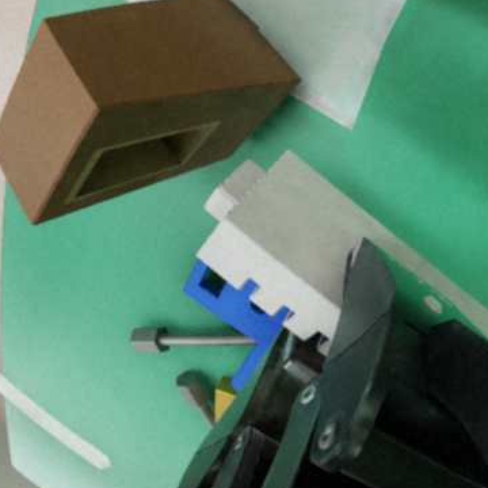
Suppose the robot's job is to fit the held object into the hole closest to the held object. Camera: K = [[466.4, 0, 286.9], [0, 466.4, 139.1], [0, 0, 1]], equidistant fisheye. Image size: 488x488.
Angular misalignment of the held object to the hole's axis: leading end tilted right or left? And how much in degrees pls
left, 13°
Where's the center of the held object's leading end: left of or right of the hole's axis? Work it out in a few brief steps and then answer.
Leading end at (226, 181), hole at (148, 158)
Gap along the axis ≈ 15.1 mm
Pushed straight in, it lands at (188, 132)
Its miss has a component of 48.0 px right
Scale that way ≈ 4.26 px/mm
Offset = 48.0 / 4.26 = 11.3 mm
Answer: right
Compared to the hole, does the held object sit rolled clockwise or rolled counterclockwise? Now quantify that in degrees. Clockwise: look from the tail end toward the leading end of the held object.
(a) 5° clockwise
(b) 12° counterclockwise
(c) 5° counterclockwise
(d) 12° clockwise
c
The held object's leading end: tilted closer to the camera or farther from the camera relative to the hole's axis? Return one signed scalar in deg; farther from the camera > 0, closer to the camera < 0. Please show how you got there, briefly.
If it were straight, the held object would be seen about 79° from end-on
It's seen about 84° from end-on
Its tail end leans 84 - 79 = 5° farther from the camera, so its leading end points closer to the camera
Answer: -5
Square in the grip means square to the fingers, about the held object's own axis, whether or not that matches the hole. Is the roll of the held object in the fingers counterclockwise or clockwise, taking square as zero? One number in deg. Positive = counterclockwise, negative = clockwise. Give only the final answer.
8
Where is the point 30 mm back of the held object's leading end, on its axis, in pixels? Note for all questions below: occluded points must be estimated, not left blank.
(328, 264)
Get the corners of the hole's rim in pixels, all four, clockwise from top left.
(103, 151), (213, 124), (180, 164), (73, 198)
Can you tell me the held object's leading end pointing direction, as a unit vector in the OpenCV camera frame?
[-0.78, -0.63, 0.06]
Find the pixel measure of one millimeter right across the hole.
4.3
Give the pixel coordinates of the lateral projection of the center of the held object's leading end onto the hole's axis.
(185, 210)
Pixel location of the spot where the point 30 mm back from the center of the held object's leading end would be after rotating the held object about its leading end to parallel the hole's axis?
(309, 285)
